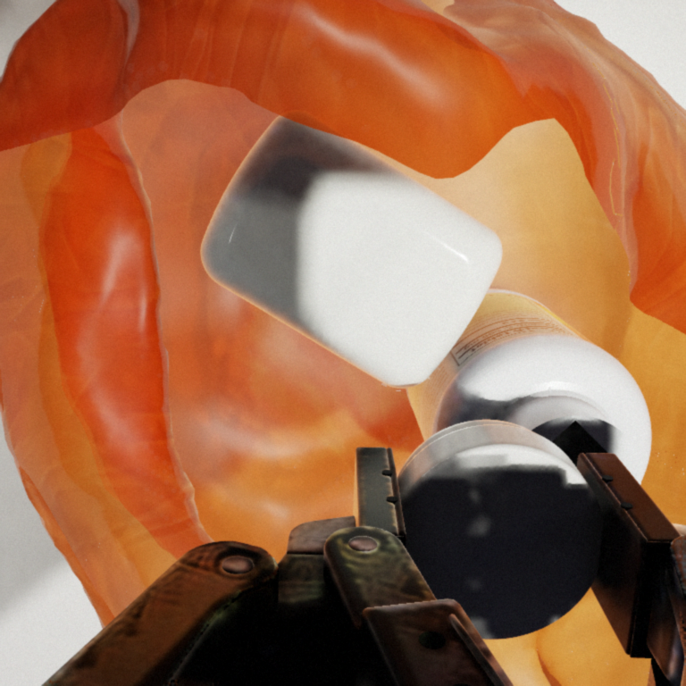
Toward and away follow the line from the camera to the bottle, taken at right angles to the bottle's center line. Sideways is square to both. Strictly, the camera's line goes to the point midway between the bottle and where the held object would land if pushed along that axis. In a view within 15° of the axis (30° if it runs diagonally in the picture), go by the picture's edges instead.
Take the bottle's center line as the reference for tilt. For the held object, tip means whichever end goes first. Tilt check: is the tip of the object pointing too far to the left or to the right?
right
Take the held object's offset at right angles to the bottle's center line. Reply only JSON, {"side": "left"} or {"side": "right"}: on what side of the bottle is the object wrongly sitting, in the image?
{"side": "left"}
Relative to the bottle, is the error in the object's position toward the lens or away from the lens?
Toward the lens
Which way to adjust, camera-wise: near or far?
Far.
